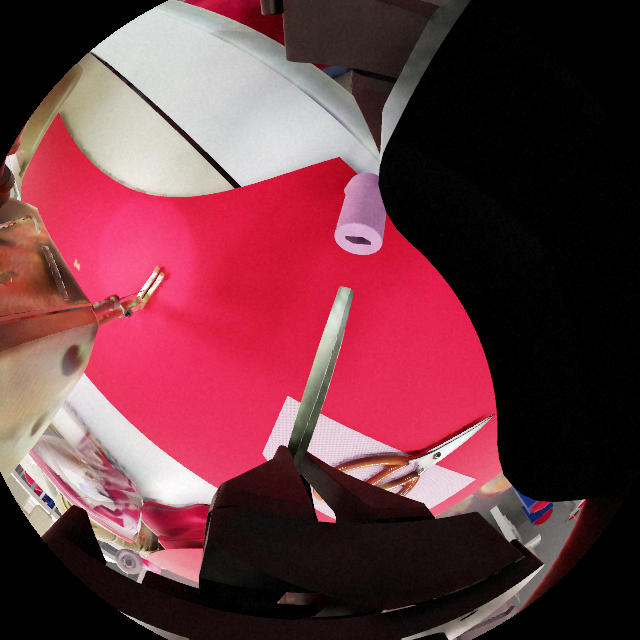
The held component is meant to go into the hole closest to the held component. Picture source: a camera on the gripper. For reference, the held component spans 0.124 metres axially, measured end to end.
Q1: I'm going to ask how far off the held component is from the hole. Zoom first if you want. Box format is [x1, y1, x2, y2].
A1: [260, 210, 450, 400]
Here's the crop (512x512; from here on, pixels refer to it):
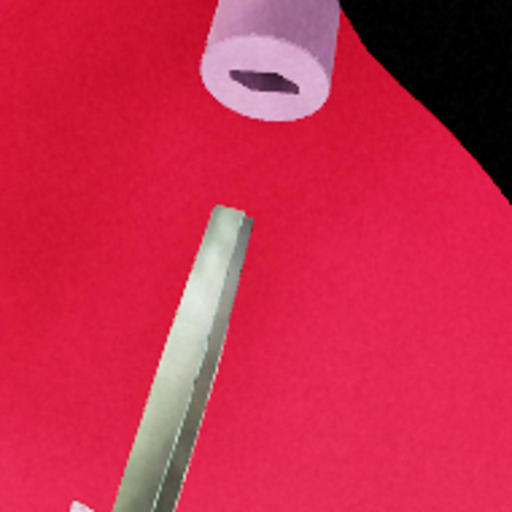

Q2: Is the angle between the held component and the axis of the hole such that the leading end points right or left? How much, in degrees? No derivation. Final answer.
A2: Right, 4°

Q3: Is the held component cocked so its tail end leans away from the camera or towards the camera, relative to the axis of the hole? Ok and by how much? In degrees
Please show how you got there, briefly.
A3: If it were straight, the held component would be seen about 62° from end-on
It's seen about 77° from end-on
Its tail end leans 77 - 62 = 15° away from the camera, so its leading end points towards the camera
Answer: Away, 15°

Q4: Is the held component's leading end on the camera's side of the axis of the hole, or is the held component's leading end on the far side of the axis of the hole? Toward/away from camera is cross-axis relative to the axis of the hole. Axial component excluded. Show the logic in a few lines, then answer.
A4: Leading end at [235, 210], hole at [264, 81]
Gap along the axis ≈ 23.7 mm
Pushed straight in, it lands at [259, 98]
Its miss has a component of 17.3 px away from the camera
Scale that way ≈ 3.44 px/mm
Offset = 17.3 / 3.44 = 5.0 mm
Answer: Far side
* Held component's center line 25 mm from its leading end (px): [191, 356]
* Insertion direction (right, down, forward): [0.24, -0.91, 0.33]
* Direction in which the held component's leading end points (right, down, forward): [0.29, -0.95, 0.07]
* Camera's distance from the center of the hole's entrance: 11.7 cm
